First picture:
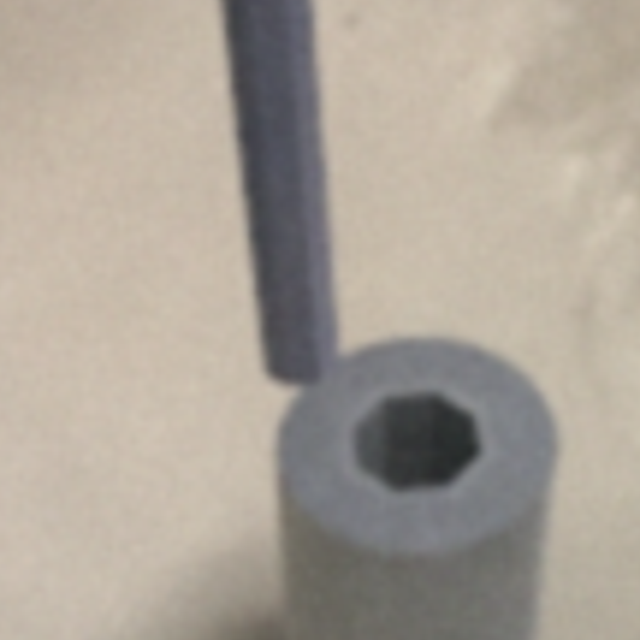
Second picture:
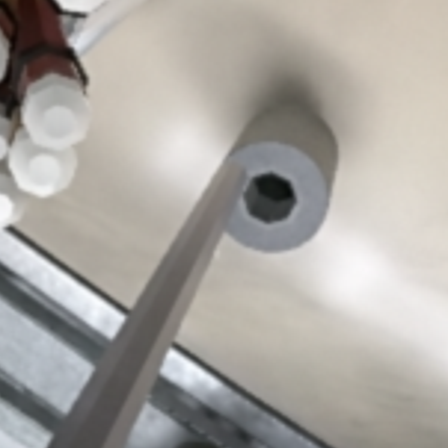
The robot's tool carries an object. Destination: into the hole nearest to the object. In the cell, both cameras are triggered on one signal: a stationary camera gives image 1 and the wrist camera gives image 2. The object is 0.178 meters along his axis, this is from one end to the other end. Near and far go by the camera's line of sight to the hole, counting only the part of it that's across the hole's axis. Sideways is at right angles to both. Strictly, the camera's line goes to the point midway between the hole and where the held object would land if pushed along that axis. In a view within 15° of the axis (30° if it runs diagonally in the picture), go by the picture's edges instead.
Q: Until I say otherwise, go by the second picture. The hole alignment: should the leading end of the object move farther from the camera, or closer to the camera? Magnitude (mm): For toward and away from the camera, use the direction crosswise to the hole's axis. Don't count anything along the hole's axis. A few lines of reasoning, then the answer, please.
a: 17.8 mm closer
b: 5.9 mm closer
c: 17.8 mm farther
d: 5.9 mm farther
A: The second picture: leading end at (232, 176), hole at (269, 198)
The first picture: leading end at (301, 363), hole at (415, 441)
Let g be the gap along the axis, d the offset away from the second picture's camera, and s the offset to the right in the second picture
s ≈ -9.5 mm
In the second picture it looks -1.3 mm out along the axis: 0.31 g + 0.95 d + 0.06 s = -1.3
In the first picture it looks 6.8 mm out along the axis: 0.65 g - 0.44 d + 0.63 s = 6.8
Solving: g = 15.7 mm, d = -5.9 mm
Answer: d

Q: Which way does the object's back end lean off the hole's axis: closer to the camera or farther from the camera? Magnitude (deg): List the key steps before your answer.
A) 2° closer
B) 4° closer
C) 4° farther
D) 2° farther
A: If it were straight, the object would be seen about 18° from end-on
It's seen about 14° from end-on
Its back end leans 18 - 14 = 4° closer to the camera, so its leading end points farther from the camera
Answer: B

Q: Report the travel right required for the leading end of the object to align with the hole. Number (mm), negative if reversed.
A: 9.5

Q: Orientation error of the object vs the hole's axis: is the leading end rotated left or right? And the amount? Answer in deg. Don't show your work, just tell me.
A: 1° left
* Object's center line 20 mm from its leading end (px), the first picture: (284, 185)
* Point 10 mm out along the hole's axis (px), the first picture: (417, 369)
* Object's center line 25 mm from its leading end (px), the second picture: (217, 204)
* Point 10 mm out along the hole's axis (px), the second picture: (264, 211)
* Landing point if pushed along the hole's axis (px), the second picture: (242, 157)
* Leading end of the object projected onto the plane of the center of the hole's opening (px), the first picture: (306, 478)
